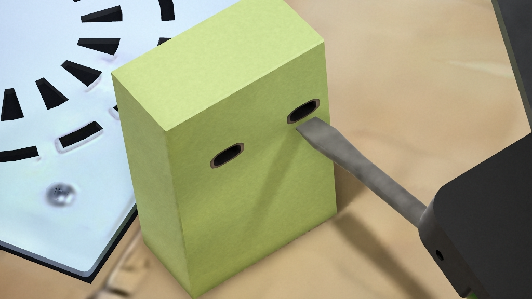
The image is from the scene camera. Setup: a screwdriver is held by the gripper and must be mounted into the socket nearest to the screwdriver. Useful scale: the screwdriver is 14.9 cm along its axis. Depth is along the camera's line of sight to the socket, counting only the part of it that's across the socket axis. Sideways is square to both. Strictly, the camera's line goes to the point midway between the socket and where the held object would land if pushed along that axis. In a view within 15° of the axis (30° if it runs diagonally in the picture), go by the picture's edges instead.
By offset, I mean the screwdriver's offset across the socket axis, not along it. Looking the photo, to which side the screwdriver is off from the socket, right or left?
Left

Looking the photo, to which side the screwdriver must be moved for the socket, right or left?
Right

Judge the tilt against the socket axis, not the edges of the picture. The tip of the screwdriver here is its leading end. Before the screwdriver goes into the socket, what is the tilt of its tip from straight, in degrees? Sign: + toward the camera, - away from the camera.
-12°

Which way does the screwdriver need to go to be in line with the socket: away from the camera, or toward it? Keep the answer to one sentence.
It needs to go toward the camera.

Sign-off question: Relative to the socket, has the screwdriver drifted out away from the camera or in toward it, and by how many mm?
Out away from the camera, 1.7 mm

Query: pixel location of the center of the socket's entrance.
(303, 111)

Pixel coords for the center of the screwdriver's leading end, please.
(305, 122)

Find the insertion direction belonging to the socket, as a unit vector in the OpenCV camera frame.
[-0.57, -0.60, 0.56]

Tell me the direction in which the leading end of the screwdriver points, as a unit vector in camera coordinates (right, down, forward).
[-0.53, -0.45, 0.71]

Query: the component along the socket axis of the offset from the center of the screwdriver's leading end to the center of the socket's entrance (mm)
2.3 mm

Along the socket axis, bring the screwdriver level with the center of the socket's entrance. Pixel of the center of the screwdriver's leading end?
(301, 118)
